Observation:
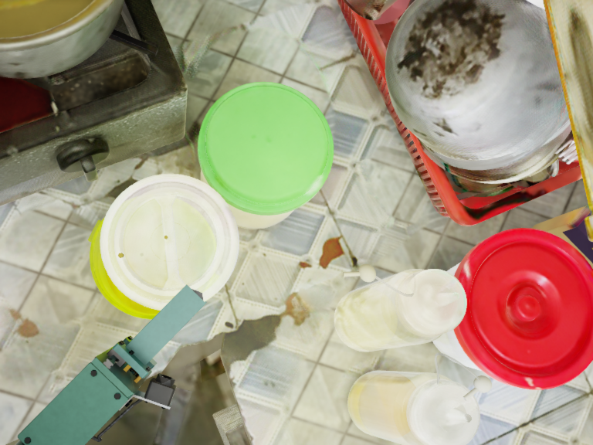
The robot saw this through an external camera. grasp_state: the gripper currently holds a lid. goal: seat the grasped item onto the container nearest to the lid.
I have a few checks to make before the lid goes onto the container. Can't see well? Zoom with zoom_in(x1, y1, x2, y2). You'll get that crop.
zoom_in(50, 120, 320, 390)
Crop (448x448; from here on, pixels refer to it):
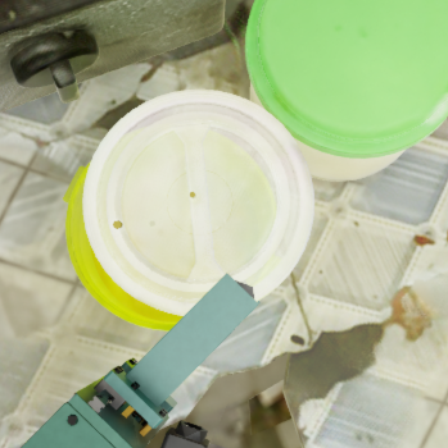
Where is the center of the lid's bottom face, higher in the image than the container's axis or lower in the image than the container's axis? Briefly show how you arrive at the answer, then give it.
Leading end at x=201, y=203, container at x=173, y=224
Gap along the axis ≈ 26.5 mm
Pushed straight on, it lands at x=201, y=210
Its miss has a component of 14.3 px up in the image
Scale that way ≈ 1.68 px/mm
Offset = 14.3 / 1.68 = 8.5 mm
=> higher
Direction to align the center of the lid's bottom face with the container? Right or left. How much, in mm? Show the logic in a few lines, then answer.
Leading end at x=201, y=203, container at x=173, y=224
Gap along the axis ≈ 26.5 mm
Pushed straight on, it lands at x=201, y=210
Its miss has a component of 27.7 px right
Scale that way ≈ 1.73 px/mm
Offset = 27.7 / 1.73 = 16.0 mm
=> left, 16.0 mm
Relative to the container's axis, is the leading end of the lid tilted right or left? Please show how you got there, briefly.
Leading end at x=201, y=203
20 mm back along its center line: x=198, y=201
If it were straight, that would be at x=201, y=198
The difference has a component of 2.4 px left
At about 1.84 px/mm, that's 2.4 / 1.84 = 1.3 mm
Its top leans asin(1.3 / 20) = 4° that way, so its leading end points right
=> right
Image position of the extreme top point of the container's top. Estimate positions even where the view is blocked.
x=176, y=123
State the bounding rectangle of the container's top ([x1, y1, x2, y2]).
[66, 123, 277, 328]
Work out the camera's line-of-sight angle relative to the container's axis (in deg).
8 degrees
